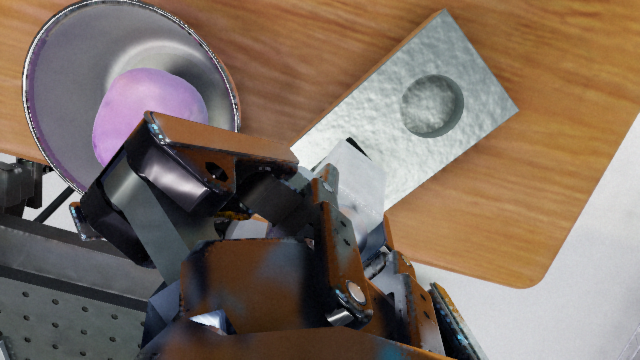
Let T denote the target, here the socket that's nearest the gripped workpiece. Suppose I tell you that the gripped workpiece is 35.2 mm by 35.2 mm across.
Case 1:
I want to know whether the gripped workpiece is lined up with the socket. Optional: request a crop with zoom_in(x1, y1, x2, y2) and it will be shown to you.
zoom_in(260, 110, 420, 270)
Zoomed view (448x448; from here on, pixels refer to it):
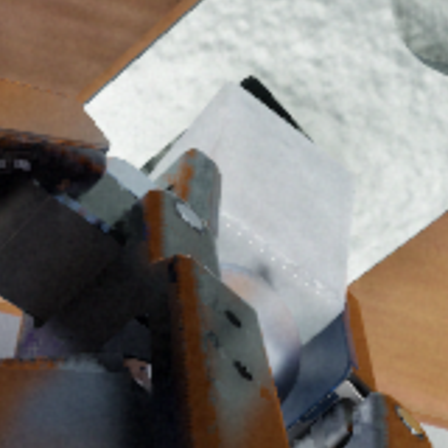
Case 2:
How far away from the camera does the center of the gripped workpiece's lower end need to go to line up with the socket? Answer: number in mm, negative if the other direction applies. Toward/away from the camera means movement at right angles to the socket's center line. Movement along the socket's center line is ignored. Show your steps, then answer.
Leading end at (243, 187), socket at (242, 186)
Gap along the axis ≈ 3.5 mm
Pushed straight in, it lands at (242, 182)
Its miss has a component of 3.4 px towards the camera
Scale that way ≈ 4.32 px/mm
Offset = 3.4 / 4.32 = 0.8 mm
=> 0.8
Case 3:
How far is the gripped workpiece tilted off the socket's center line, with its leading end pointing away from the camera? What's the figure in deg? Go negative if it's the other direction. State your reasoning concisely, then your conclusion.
Leading end at (243, 187)
30 mm back along its center line: (233, 245)
If it were straight, that would be at (245, 239)
The difference has a component of 6.1 px away from the camera
At about 4.96 px/mm, that's 6.1 / 4.96 = 1.2 mm
Its rear end leans asin(1.2 / 30) = 2° that way, so its leading end points towards the camera
=> -2
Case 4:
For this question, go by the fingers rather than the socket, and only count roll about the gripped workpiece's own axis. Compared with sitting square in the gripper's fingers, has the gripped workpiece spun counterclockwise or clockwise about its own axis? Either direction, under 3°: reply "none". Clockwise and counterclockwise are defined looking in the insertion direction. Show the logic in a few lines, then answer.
Across its leading end, its midline runs from (178, 138) to (306, 235)
Square in the fingers, that would run from (184, 132) to (299, 241)
So it's rolled about 6° counterclockwise
=> Counterclockwise
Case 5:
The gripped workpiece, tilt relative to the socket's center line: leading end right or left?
Right
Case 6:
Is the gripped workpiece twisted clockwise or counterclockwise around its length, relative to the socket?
Counterclockwise
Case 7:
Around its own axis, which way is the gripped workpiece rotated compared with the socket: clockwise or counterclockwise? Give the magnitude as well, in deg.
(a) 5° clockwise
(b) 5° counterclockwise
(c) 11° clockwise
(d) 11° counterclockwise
d
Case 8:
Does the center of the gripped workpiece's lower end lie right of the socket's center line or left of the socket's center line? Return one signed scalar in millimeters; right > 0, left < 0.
0.0
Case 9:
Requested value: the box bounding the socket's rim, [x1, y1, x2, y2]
[127, 71, 359, 291]
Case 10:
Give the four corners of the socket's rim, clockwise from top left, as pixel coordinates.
(127, 178), (252, 71), (359, 193), (234, 291)
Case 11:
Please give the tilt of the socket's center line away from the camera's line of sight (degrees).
19
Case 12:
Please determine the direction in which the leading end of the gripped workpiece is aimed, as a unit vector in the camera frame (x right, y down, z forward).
[0.13, -0.37, 0.92]
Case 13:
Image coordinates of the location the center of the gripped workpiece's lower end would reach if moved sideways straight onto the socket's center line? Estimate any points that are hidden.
(243, 191)
